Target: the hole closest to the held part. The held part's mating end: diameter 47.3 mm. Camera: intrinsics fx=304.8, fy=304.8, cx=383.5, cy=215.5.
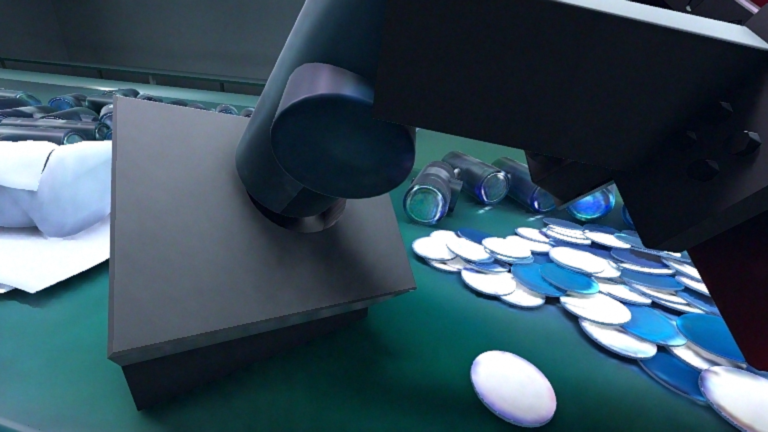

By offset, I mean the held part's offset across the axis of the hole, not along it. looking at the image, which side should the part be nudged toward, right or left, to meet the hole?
right
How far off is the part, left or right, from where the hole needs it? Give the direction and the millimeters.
6.7 mm left
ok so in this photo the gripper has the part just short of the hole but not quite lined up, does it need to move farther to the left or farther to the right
farther to the right
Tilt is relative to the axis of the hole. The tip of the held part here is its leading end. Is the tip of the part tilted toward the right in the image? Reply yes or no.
no
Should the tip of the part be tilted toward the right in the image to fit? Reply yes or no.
yes
